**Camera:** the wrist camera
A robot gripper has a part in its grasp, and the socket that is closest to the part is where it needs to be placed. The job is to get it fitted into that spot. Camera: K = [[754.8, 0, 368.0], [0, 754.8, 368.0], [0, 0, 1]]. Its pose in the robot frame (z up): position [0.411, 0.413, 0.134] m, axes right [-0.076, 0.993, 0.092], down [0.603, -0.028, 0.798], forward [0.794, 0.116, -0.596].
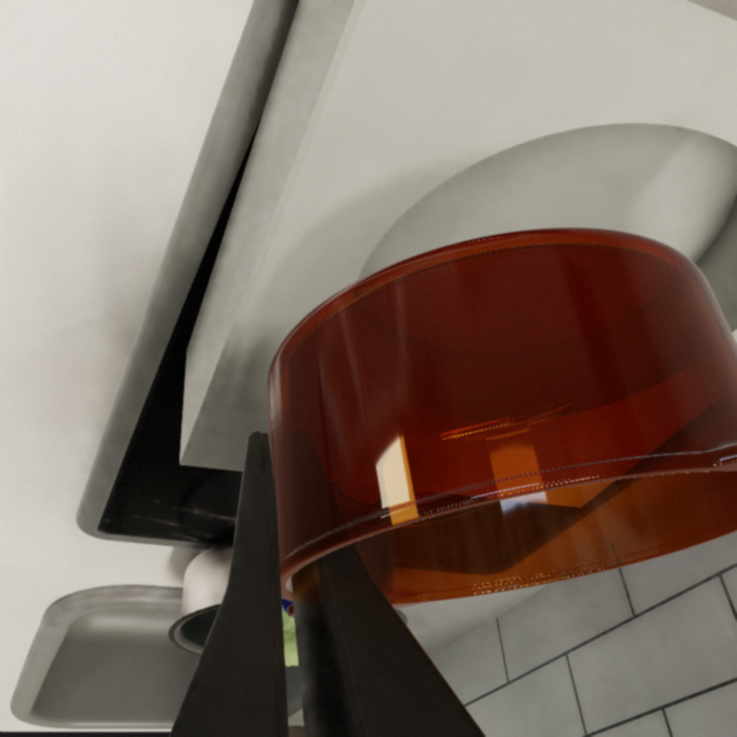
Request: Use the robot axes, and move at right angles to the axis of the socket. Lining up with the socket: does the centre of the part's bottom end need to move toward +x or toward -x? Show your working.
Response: Move to the right ≈ 16.7 mm, along [-0.39, 0.92, 0.00]
Move further from the camera ≈ 4.9 mm, along [0.92, 0.39, 0.00]
x: 16.7 × -0.39 + 4.9 × 0.92 = -2.0 mm
Answer: -x
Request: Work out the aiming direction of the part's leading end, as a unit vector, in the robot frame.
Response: [-0.19, -0.07, -0.98]
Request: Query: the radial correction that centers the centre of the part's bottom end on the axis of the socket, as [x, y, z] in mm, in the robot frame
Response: [-2.1, 17.3, 0.0]
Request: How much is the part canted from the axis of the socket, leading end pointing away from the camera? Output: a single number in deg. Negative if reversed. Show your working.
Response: Leading end at [480, 348]
30 mm back along its center line: [518, 503]
If it were straight, that would be at [513, 491]
The difference has a component of 16.4 px further from the camera
At about 2.65 px/mm, that's 16.4 / 2.65 = 6.2 mm
Its rear end leans asin(6.2 / 30) = 12° that way, so its leading end points nearer to the camera
Answer: -12
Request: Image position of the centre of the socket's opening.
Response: [561, 305]
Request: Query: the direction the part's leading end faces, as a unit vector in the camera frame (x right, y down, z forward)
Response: [-0.15, -0.89, 0.42]
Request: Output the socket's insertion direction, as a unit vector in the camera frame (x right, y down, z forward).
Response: [-0.09, -0.80, 0.60]
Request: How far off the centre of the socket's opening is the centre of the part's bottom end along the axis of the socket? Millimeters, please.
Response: 8.5 mm
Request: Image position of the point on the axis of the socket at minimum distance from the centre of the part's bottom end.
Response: [572, 339]
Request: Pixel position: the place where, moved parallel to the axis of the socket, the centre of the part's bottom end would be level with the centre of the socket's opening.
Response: [472, 314]
